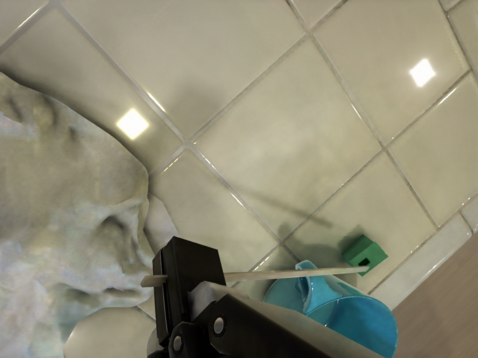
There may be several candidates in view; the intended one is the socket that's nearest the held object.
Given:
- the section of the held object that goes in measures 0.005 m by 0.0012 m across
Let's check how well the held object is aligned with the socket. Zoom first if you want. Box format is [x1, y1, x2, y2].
[320, 200, 420, 300]
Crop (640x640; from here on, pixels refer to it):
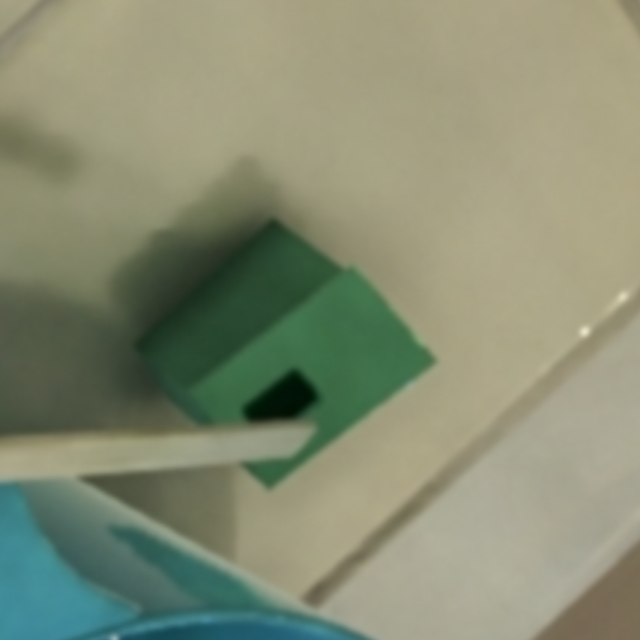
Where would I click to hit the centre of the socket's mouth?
[282, 404]
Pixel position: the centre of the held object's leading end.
[302, 437]
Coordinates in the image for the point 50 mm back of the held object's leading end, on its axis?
[68, 451]
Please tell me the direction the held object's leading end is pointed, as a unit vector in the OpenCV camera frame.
[0.67, 0.15, 0.73]
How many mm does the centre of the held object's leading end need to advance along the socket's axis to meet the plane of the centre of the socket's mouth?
Can't tell exactly from nearly end-on: about 28 to 61 mm. A look from the side would help.
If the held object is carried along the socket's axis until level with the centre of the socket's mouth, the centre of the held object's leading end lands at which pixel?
[286, 429]
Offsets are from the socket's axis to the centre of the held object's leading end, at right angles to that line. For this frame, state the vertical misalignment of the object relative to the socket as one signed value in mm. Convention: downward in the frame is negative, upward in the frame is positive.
-2.9 mm
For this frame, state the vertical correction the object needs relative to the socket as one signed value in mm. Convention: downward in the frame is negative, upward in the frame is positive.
+2.9 mm
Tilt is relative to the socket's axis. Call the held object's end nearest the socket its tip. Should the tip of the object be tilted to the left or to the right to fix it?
The tip should be tilted to the left.
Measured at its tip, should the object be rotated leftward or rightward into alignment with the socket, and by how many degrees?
Leftward, 26.8°
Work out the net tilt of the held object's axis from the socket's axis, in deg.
26.8°
